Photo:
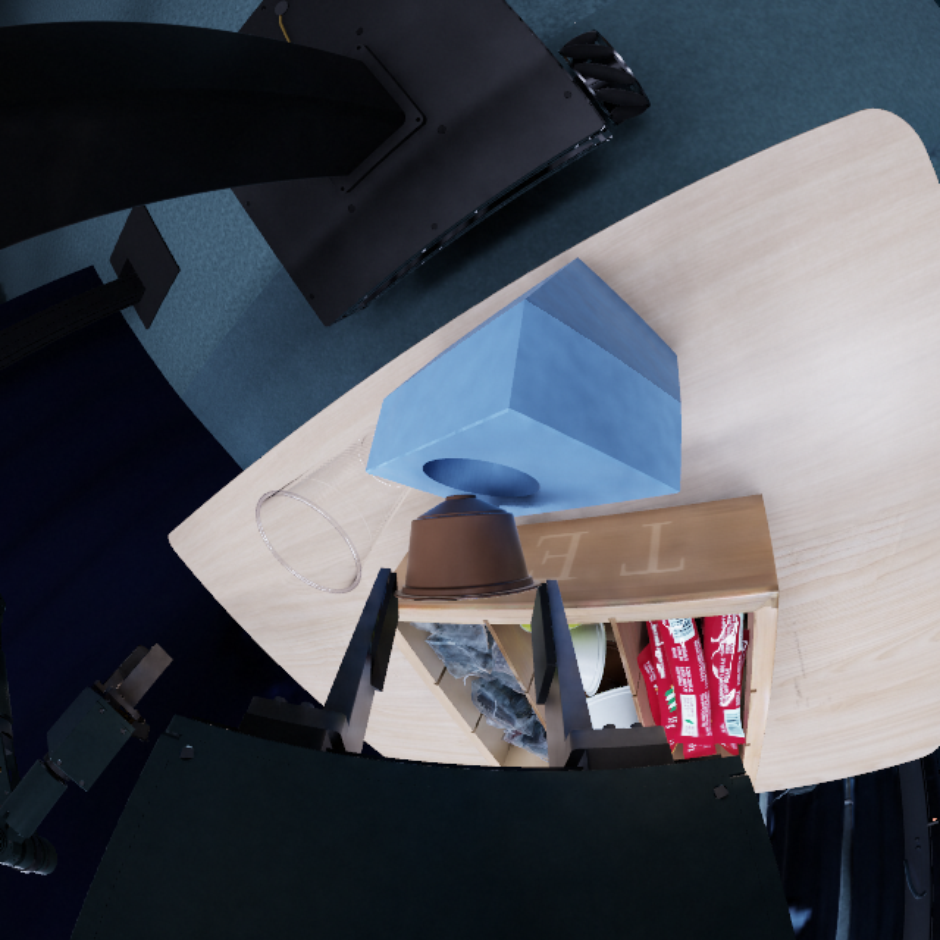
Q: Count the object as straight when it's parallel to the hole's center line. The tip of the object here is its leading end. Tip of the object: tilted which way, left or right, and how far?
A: 14° to the left

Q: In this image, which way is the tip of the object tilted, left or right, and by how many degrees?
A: Left, 14 degrees

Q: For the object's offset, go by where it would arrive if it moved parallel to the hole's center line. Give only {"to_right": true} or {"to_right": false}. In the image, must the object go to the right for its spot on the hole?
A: {"to_right": true}

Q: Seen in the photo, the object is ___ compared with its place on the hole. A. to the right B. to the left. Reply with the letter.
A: B

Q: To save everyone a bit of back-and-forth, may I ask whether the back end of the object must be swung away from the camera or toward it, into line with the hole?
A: Toward

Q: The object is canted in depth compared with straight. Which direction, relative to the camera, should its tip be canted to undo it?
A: Away from the camera

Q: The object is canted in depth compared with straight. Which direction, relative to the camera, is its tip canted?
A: Toward the camera
